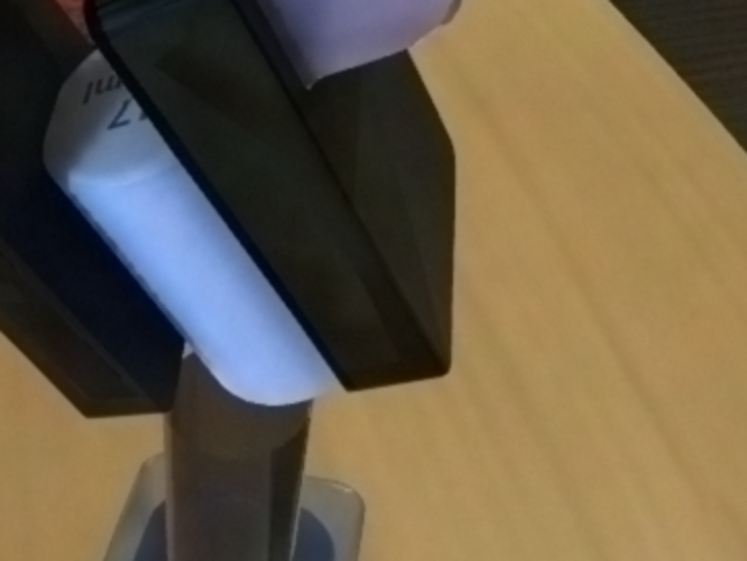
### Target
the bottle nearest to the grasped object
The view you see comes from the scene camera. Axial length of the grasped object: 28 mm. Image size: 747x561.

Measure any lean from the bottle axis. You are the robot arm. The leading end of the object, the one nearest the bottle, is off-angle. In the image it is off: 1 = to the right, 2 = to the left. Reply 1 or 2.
1
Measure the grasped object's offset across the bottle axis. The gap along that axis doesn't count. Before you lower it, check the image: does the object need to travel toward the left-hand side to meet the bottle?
Yes
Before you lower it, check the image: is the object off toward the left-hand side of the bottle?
No
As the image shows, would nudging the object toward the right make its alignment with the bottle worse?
Yes
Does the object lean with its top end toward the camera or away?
toward
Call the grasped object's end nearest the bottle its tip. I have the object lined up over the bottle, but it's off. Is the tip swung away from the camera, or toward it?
Away from the camera.
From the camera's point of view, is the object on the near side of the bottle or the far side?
The far side.
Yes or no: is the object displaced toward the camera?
No
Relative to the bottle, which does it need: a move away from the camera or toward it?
toward
